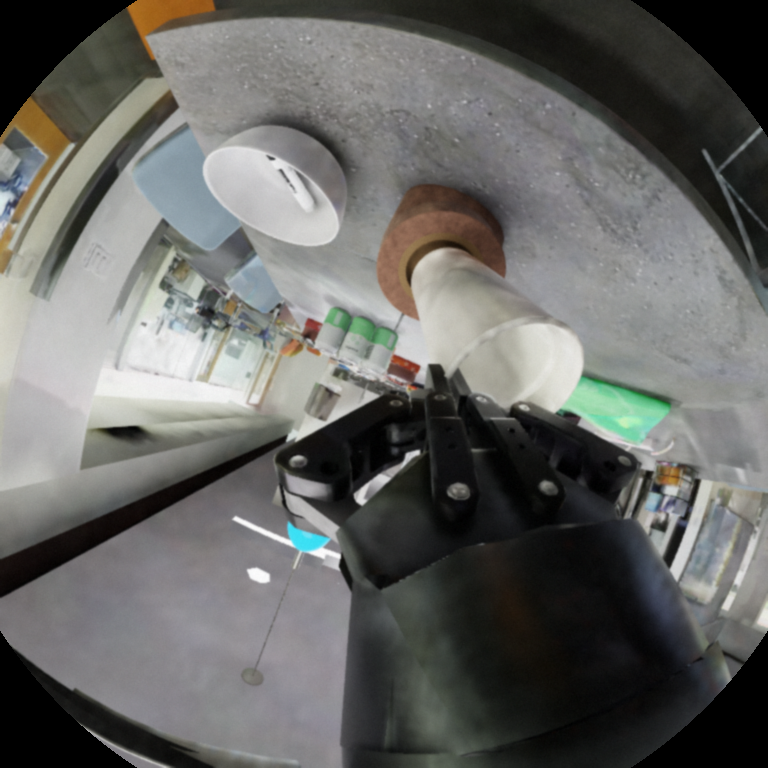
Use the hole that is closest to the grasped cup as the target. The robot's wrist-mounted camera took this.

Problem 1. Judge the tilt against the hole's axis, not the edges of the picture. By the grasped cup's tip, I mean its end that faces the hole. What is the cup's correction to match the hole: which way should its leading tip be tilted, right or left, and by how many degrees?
Right, 12 degrees
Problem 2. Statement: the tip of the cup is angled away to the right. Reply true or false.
false
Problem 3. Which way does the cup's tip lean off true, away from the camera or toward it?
Away
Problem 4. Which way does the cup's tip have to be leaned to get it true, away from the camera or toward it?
Toward
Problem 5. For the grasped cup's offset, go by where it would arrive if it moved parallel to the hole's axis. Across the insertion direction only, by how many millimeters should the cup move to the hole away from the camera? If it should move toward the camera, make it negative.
+2 mm
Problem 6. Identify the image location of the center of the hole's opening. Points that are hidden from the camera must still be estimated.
(442, 273)
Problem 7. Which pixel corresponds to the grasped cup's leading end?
(445, 280)
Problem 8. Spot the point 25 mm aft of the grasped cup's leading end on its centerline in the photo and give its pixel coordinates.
(454, 291)
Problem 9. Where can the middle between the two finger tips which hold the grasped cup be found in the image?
(440, 380)
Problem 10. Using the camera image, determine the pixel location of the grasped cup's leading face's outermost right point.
(478, 272)
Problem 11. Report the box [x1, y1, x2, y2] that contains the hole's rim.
[406, 240, 477, 302]
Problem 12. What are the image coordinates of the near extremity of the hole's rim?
(436, 240)
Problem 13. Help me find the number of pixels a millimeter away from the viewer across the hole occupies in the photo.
0.9
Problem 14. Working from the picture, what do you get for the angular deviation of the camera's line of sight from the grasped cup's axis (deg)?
29
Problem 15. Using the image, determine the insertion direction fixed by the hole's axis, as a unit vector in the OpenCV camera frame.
[0.07, -0.75, 0.66]
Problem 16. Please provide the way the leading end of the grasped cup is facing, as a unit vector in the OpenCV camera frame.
[-0.12, -0.66, 0.74]
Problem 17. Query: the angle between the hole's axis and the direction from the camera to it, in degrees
29
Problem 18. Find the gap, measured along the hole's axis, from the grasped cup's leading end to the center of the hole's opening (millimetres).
18
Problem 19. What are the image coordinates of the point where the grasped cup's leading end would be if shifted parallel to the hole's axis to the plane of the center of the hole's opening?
(444, 271)
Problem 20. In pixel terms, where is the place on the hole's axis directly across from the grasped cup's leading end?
(443, 282)
